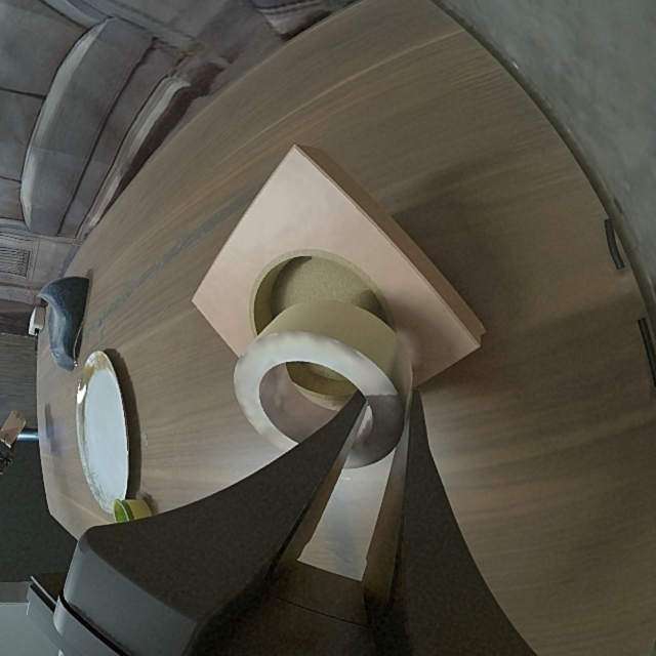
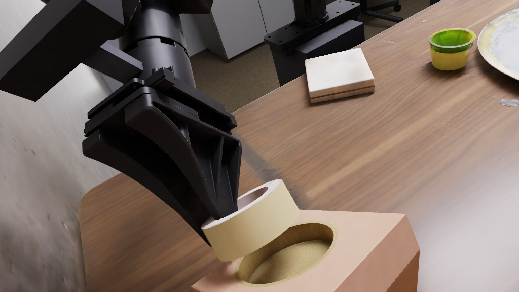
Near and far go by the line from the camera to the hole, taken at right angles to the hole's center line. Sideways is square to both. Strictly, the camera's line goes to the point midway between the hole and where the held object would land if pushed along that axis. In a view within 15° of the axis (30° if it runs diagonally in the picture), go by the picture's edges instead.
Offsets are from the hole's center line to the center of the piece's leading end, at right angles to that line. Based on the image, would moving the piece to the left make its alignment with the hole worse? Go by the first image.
No
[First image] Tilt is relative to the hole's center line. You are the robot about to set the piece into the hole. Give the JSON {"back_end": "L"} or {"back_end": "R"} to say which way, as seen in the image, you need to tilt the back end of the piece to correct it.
{"back_end": "L"}
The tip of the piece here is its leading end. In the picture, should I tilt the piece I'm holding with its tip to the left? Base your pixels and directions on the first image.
No
